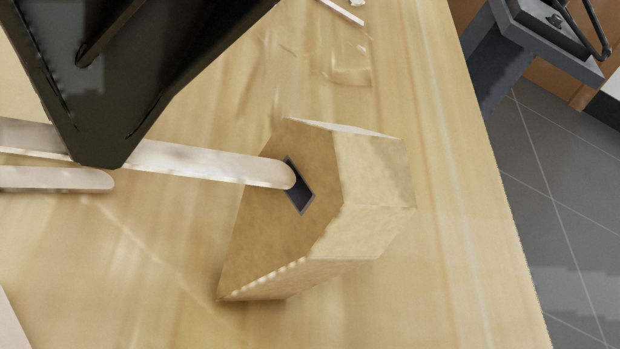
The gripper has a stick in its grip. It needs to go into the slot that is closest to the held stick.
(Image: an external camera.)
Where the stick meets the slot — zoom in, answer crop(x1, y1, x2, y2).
crop(170, 60, 370, 260)
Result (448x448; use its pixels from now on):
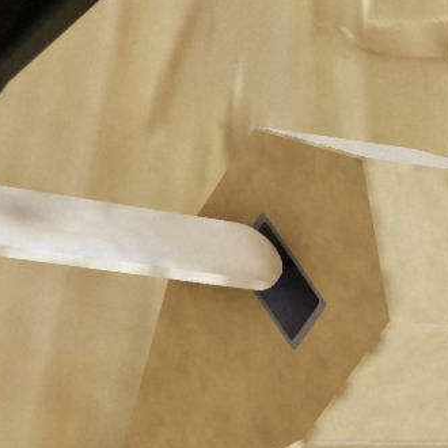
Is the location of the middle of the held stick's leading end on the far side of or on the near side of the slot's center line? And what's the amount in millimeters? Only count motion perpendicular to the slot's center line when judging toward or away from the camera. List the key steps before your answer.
Leading end at (276, 260), slot at (278, 280)
Gap along the axis ≈ 3.0 mm
Pushed straight in, it lands at (294, 262)
Its miss has a component of 14.6 px to the near side
Scale that way ≈ 5.41 px/mm
Offset = 14.6 / 5.41 = 2.7 mm
=> 2.7 mm to the near side
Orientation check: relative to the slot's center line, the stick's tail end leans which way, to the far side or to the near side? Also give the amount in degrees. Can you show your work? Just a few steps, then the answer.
If it were straight, the stick would be seen about 47° from end-on
It's seen about 53° from end-on
Its tail end leans 53 - 47 = 6° to the far side, so its leading end points to the near side
=> 6° to the far side
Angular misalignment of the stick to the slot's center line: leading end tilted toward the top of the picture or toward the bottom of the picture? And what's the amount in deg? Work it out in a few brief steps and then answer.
Leading end at (276, 260)
30 mm back along its center line: (74, 231)
If it were straight, that would be at (87, 244)
The difference has a component of 12.2 px toward the top of the picture
At about 8.62 px/mm, that's 12.2 / 8.62 = 1.4 mm
Its tail end leans asin(1.4 / 30) = 3° that way, so its leading end points toward the bottom of the picture
=> 3° down
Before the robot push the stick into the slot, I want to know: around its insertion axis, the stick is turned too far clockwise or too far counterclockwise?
Too far clockwise
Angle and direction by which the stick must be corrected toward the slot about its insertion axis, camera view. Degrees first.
6° counterclockwise
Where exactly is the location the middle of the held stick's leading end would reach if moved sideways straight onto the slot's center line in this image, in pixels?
(260, 279)
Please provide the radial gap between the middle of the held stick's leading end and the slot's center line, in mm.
3.7
